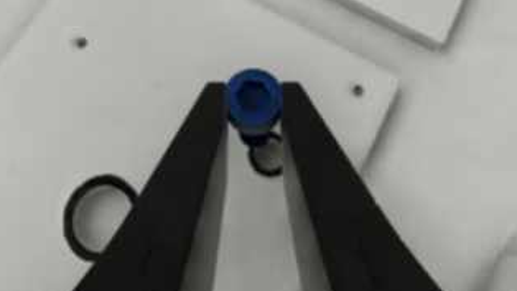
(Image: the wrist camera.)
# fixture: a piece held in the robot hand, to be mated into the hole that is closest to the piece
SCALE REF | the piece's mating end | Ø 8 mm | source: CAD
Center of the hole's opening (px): [269, 154]
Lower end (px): [254, 132]
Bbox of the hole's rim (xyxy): [254, 138, 284, 170]
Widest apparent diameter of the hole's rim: 32 px
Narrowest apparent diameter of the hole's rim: 31 px
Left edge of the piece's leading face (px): [238, 132]
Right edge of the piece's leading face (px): [270, 132]
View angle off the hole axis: 5.9°
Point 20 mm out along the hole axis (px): [271, 145]
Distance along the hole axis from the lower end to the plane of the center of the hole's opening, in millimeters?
Can't tell exactly from nearly end-on: probably 17 to 34 mm. A side view would help.
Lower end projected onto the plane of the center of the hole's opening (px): [254, 142]
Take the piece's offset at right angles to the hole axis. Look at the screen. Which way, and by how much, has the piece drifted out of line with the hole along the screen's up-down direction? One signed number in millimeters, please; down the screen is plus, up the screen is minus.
-3.2 mm
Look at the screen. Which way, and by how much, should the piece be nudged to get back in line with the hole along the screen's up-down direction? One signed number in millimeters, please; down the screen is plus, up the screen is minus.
+3.2 mm
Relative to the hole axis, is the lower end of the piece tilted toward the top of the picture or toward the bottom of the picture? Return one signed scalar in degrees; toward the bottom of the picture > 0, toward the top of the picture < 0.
7.8
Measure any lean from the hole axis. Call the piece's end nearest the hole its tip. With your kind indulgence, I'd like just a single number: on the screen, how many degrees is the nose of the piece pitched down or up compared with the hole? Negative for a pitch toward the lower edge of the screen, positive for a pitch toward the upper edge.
-7.8°
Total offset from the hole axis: 5.3 mm
